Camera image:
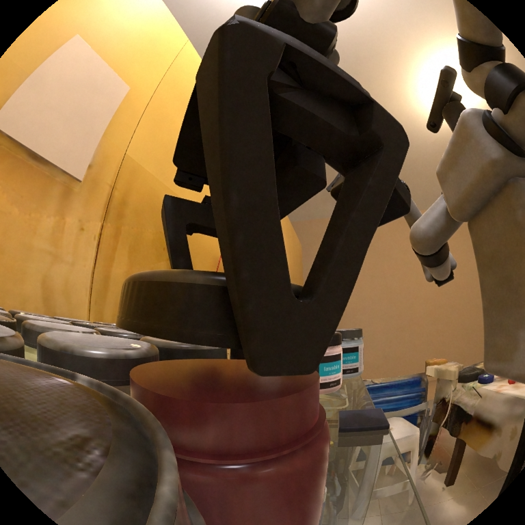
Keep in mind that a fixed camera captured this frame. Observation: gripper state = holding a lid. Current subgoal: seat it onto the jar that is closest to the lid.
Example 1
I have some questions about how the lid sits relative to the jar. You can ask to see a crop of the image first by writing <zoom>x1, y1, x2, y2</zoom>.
<zoom>60, 150, 380, 470</zoom>
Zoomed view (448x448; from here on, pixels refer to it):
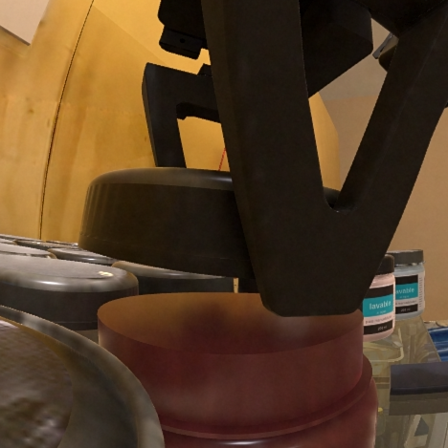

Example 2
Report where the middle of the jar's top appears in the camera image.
(230, 311)

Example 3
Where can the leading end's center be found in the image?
(227, 264)

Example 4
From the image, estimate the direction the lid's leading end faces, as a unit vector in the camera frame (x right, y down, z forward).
[-0.07, 0.95, -0.29]

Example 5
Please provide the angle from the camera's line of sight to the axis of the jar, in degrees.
77.7°

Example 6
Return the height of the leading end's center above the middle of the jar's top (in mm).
11.6 mm

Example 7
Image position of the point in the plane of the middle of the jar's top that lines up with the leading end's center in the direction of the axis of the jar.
(227, 311)

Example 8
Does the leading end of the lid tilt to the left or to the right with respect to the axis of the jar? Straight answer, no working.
left

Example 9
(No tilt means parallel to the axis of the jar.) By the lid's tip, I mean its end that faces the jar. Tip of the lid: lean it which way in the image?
Right

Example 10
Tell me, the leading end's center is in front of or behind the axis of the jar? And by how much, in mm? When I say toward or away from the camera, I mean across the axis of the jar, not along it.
behind, 0.8 mm

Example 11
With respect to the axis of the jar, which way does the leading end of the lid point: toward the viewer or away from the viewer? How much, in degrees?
toward, 1.0°
